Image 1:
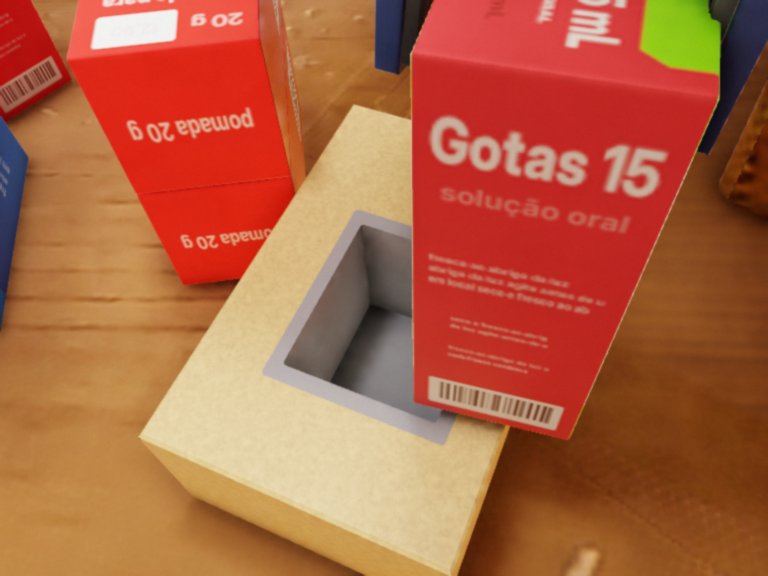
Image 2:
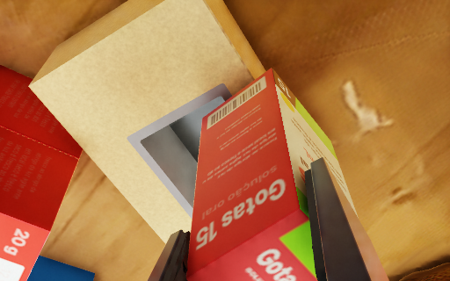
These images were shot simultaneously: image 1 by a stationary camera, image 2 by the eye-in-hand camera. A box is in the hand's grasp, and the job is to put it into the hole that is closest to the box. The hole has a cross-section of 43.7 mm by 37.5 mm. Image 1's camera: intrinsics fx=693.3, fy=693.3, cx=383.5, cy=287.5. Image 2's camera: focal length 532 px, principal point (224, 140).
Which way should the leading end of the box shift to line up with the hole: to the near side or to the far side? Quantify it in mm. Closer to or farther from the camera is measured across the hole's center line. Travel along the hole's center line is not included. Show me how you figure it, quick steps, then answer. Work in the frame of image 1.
Image 1: leading end at (506, 344), hole at (395, 314)
Image 2: leading end at (267, 129), hole at (209, 159)
Let g be the gap along the axis, d the offset away from image 1's camera, and s the offset to the right in image 1
s ≈ 25.9 mm
In image 1 it looks -8.0 mm out along the axis: 0.51 g + 0.85 d - 0.13 s = -8.0
In image 2 it looks -11.4 mm out along the axis: 0.53 g - 0.56 d - 0.64 s = -11.4
Solving: g = 2.5 mm, d = -6.9 mm
Answer: far side, 6.9 mm
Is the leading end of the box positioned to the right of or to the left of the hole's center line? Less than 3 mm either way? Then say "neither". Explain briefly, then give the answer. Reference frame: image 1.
Leading end at (506, 344), hole at (395, 314)
Gap along the axis ≈ 2.4 mm
Pushed straight in, it lands at (504, 349)
Its miss has a component of 112.0 px right
Scale that way ≈ 4.33 px/mm
Offset = 112.0 / 4.33 = 25.9 mm
Answer: right
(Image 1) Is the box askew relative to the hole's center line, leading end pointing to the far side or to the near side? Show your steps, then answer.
If it were straight, the box would be seen about 29° from end-on
It's seen about 32° from end-on
Its rear end leans 32 - 29 = 3° to the far side, so its leading end points to the near side
Answer: near side
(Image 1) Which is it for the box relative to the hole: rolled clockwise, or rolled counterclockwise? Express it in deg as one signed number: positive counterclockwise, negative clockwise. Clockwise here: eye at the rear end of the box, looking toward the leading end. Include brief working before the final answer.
Across its leading end, its midline runs from (434, 328) to (580, 360)
Matched to the hole, that would run from (437, 320) to (578, 368)
So it's rolled about 7° counterclockwise
Answer: 7
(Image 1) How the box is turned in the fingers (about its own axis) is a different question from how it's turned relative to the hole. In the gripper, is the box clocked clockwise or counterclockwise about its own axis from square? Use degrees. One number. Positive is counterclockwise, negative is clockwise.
7
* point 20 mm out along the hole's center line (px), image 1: (392, 266)
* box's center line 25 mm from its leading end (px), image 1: (519, 278)
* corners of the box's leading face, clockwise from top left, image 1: (453, 262), (590, 290), (568, 441), (412, 403)
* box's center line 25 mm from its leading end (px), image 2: (271, 163)
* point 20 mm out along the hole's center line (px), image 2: (209, 188)
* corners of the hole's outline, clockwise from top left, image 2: (139, 141), (220, 95), (276, 177), (199, 216)
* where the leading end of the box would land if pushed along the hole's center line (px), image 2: (266, 126)
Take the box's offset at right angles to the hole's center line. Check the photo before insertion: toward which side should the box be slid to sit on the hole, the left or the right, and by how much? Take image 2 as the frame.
The left, 23.7 mm
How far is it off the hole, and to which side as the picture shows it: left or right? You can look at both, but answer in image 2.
23.7 mm to the right
